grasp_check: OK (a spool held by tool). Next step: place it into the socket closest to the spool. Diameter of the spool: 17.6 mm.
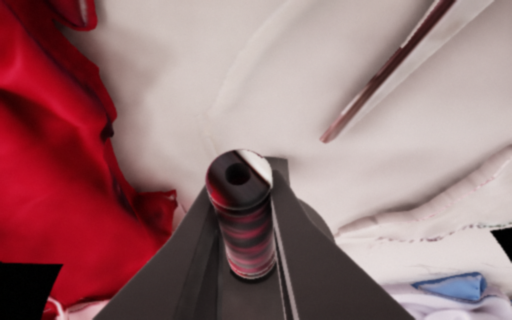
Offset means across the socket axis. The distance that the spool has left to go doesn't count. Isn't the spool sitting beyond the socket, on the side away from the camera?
No
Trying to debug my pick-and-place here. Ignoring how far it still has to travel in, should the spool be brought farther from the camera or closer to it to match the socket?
Farther
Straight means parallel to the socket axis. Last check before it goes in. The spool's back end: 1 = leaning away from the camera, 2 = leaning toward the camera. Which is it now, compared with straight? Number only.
2
